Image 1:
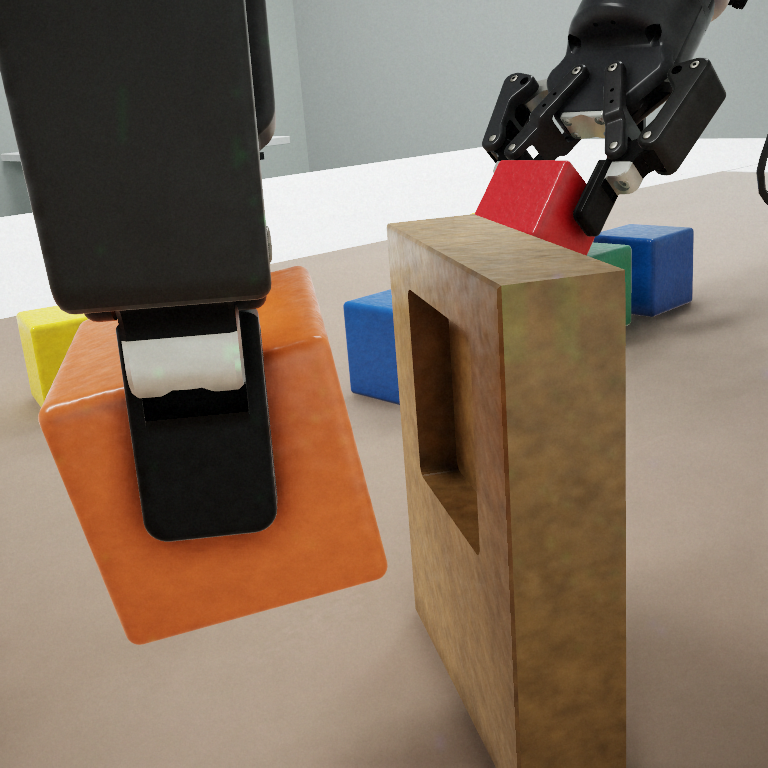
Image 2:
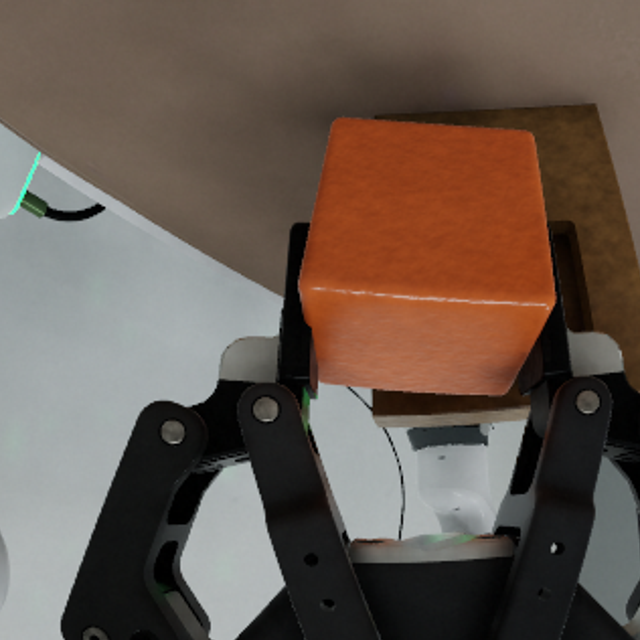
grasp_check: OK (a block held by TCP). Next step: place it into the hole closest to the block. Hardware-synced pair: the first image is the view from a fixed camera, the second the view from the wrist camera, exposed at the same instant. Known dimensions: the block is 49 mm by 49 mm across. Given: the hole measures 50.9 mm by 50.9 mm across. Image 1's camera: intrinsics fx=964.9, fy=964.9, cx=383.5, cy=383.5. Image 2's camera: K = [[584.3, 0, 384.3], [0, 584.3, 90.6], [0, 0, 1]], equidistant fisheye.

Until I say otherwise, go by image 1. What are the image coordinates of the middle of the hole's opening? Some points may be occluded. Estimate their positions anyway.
(441, 413)
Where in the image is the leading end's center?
(346, 409)
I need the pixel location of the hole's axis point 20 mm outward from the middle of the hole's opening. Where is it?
(358, 426)
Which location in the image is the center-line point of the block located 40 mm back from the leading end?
(146, 463)
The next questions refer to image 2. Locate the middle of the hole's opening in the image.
(511, 292)
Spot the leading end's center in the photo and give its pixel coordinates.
(416, 312)
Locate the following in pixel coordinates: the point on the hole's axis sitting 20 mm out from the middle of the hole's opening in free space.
(519, 267)
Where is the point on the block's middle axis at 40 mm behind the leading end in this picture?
(429, 224)
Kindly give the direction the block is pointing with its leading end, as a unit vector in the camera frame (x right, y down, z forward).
[-0.03, 0.77, 0.63]
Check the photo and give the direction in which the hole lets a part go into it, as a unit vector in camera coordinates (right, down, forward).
[0.07, 0.66, 0.74]
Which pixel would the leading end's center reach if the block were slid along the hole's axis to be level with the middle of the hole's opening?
(418, 341)
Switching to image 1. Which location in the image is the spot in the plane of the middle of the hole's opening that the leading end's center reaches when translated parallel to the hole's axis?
(479, 390)
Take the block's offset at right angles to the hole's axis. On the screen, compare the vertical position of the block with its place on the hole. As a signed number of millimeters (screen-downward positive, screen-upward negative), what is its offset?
-3.8 mm
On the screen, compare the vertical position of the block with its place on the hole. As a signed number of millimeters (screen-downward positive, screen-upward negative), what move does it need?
+3.8 mm
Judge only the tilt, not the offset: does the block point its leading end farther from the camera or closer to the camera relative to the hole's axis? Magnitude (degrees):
Closer, 8°
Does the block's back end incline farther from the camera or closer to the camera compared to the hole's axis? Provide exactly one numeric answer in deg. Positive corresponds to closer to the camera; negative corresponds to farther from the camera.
-8
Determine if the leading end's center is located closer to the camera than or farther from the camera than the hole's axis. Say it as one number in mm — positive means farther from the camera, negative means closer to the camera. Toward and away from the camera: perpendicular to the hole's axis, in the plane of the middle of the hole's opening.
-34.1
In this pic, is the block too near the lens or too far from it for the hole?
Too near
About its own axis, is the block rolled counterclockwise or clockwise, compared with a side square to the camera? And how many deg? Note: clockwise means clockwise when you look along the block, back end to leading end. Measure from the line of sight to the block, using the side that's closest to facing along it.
Clockwise, 24°
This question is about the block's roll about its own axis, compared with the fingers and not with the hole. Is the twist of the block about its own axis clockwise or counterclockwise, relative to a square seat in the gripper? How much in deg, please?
Clockwise, 5°
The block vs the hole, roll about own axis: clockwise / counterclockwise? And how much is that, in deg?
Clockwise, 5°
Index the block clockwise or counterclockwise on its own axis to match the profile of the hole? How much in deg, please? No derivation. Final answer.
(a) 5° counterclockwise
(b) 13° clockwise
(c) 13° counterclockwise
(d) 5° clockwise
a
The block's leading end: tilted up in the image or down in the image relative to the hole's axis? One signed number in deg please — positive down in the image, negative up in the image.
-7
